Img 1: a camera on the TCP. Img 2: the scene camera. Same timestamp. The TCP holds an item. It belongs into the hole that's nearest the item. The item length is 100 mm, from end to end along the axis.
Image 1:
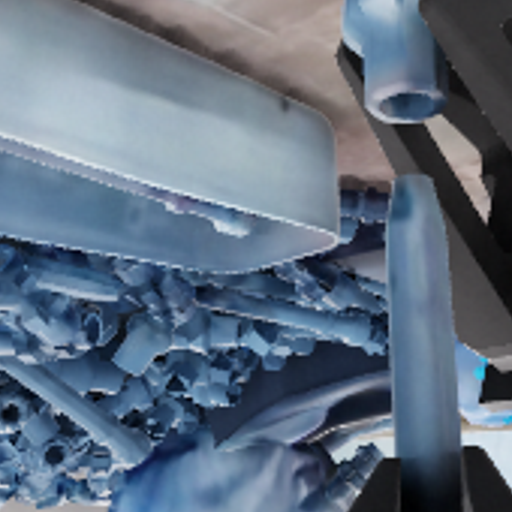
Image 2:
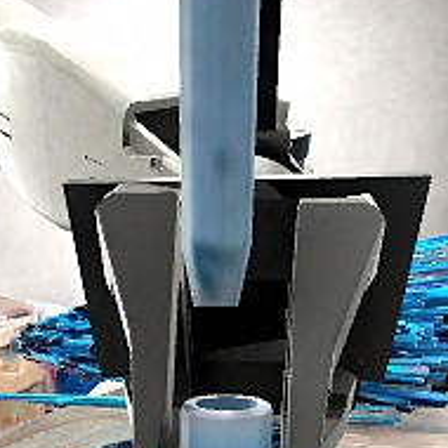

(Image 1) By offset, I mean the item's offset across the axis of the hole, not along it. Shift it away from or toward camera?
Away
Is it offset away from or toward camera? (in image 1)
Toward
